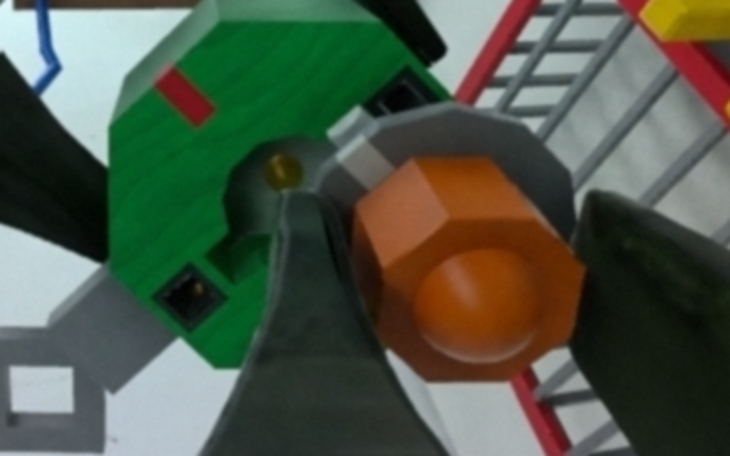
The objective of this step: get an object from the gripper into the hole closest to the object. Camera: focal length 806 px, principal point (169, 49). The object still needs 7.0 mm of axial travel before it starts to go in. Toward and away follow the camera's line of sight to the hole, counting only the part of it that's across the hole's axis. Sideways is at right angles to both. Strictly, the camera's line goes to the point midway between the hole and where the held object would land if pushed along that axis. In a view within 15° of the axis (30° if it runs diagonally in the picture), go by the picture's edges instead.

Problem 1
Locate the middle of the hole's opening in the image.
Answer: (294, 204)
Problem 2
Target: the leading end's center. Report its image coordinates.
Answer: (409, 182)
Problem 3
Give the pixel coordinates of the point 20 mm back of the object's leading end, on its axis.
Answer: (449, 251)
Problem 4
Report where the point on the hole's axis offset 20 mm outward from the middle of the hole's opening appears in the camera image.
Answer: (312, 254)
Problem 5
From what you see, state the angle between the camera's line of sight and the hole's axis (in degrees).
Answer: 23
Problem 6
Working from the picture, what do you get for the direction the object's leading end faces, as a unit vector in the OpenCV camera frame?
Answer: [0.00, -0.34, 0.94]
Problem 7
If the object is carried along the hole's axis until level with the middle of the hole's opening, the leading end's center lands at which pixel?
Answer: (398, 168)
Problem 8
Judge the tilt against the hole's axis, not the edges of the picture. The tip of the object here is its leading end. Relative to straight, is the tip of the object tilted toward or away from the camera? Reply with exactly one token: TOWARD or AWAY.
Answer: TOWARD
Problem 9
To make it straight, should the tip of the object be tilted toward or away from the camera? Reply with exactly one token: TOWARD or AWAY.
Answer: AWAY
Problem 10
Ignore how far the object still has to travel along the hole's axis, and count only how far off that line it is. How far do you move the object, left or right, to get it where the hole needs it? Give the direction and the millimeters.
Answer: 19.0 mm left
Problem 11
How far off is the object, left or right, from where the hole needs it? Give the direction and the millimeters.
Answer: 19.0 mm right
